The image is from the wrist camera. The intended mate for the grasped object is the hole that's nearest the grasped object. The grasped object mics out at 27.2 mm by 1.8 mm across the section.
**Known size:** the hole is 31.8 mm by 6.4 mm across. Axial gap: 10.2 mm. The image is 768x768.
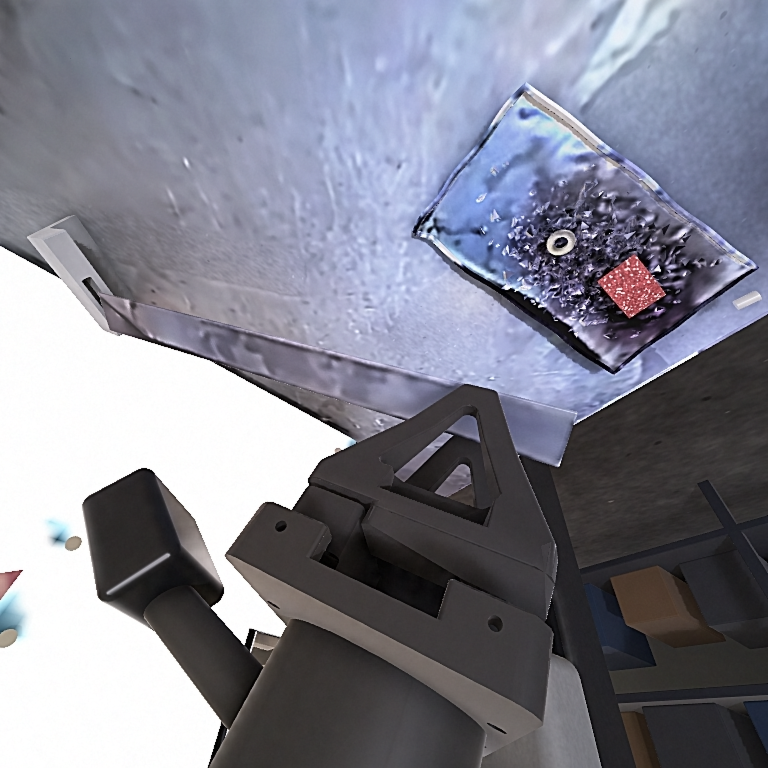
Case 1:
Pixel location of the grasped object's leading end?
(105, 311)
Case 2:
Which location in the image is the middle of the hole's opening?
(101, 298)
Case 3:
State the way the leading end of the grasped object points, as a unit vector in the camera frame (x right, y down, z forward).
[-0.90, -0.24, 0.37]
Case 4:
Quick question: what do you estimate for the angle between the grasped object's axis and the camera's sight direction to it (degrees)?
31°
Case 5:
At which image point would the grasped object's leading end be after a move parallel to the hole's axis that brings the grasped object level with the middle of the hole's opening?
(98, 309)
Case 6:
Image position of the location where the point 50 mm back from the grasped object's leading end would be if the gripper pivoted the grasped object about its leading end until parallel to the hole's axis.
(140, 323)
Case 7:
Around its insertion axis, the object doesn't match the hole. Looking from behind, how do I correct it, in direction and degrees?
Counter-clockwise by 19°
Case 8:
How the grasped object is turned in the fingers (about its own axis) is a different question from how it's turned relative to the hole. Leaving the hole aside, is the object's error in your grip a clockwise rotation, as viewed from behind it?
Yes
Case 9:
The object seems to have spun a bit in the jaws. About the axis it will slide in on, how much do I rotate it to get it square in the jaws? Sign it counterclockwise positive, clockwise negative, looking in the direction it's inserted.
17°
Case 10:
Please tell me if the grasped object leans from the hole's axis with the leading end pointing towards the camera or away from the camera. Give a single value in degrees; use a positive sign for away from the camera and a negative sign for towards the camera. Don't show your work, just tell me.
-9
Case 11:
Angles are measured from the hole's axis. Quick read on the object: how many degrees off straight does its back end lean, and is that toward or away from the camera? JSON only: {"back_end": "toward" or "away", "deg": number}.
{"back_end": "away", "deg": 9}
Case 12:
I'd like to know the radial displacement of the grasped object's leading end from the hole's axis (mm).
7.8 mm
